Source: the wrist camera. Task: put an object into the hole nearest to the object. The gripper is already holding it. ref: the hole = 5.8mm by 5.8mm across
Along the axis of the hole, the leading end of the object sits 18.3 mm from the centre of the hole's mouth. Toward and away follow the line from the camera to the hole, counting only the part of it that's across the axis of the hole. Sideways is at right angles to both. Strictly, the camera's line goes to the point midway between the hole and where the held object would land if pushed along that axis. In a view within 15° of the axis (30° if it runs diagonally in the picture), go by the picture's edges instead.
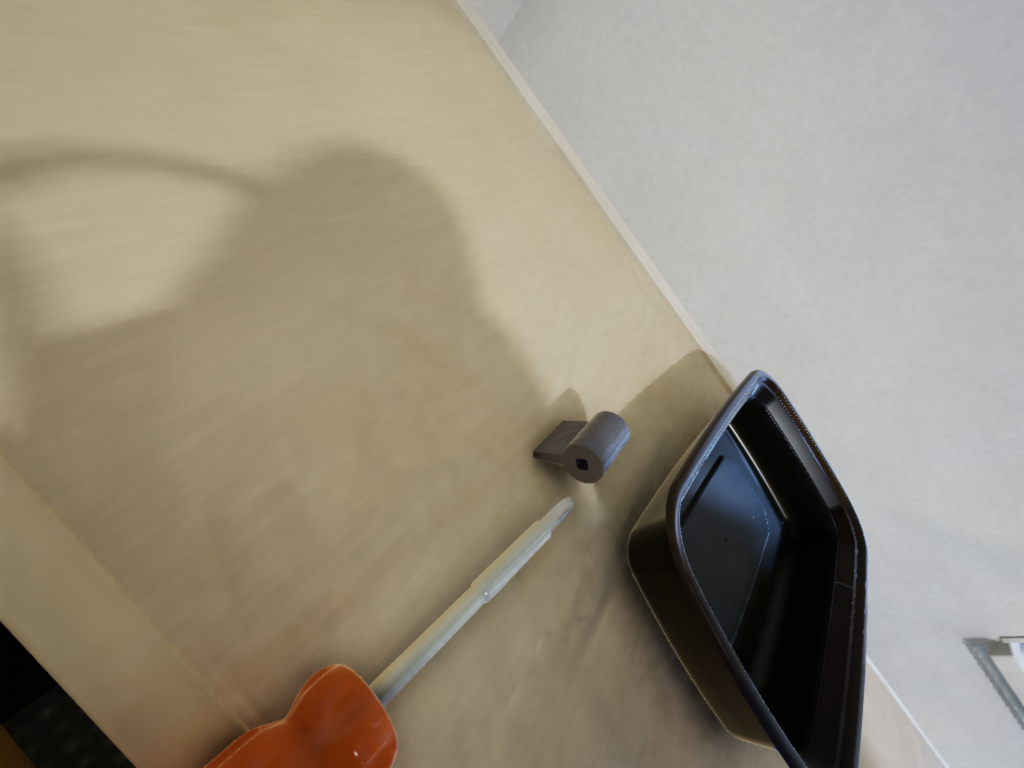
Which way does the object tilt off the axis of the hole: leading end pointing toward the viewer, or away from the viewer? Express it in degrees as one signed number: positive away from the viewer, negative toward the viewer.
+1
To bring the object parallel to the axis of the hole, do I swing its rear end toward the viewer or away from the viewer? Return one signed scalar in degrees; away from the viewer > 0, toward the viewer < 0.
+1
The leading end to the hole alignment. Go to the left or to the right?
left
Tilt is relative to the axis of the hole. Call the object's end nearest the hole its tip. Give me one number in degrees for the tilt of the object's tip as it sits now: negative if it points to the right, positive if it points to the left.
-6°
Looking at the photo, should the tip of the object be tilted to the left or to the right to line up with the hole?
To the left.
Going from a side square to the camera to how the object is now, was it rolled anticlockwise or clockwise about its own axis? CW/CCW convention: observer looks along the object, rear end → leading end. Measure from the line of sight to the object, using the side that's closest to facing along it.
anticlockwise
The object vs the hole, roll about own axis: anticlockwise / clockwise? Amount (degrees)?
Hard to tell from this view: somewhere between 31° clockwise and 3° clockwise. A closer look or another angle would help.
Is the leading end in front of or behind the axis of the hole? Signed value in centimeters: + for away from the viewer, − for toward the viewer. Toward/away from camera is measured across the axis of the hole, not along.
+0.06
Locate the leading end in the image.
[573, 498]
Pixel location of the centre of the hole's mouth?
[582, 464]
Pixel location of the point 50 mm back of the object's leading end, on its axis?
[494, 578]
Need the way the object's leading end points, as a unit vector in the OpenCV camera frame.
[0.62, -0.35, 0.71]
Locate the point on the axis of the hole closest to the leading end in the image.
[562, 488]
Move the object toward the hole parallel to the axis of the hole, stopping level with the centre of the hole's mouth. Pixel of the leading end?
[592, 473]
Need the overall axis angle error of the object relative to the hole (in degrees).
6°
